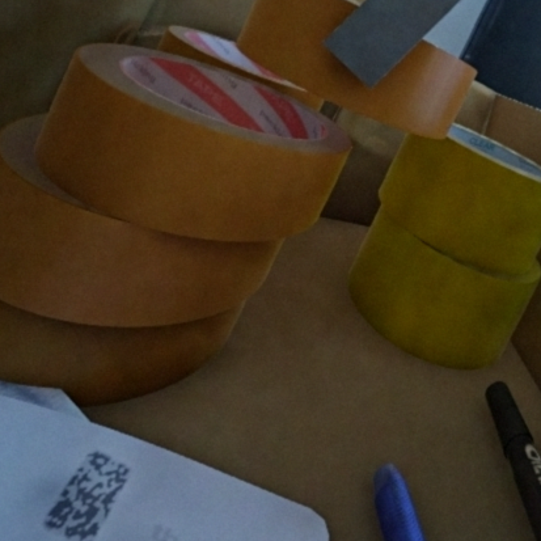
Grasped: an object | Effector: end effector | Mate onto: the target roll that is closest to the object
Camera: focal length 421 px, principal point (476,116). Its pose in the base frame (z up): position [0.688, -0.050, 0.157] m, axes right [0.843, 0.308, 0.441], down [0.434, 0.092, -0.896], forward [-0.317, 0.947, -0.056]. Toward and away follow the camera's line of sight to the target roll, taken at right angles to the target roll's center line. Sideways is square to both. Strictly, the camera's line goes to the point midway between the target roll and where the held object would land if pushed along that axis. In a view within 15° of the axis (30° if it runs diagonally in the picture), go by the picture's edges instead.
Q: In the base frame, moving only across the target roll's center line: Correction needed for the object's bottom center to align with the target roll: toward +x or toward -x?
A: -x

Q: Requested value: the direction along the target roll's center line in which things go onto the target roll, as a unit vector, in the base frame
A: [0.00, 0.00, -1.00]

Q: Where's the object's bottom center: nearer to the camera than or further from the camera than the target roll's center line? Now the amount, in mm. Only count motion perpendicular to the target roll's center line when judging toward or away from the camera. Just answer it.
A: Further, 13.8 mm

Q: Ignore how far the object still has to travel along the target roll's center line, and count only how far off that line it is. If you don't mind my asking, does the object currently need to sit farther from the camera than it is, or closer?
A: closer

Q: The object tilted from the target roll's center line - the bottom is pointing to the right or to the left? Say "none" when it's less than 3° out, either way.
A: none

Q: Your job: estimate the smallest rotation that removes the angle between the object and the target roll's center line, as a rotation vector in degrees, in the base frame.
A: [0, 0, 0]

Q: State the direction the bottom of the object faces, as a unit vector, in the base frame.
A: [0.00, -0.01, -1.00]
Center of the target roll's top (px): (236,98)
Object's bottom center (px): (349,92)
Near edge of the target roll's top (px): (201,127)
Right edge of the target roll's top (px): (353,142)
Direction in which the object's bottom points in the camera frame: [-0.44, 0.90, 0.05]
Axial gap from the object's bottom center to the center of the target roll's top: 18.8 mm
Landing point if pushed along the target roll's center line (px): (332,127)
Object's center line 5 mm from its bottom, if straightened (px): (353,82)
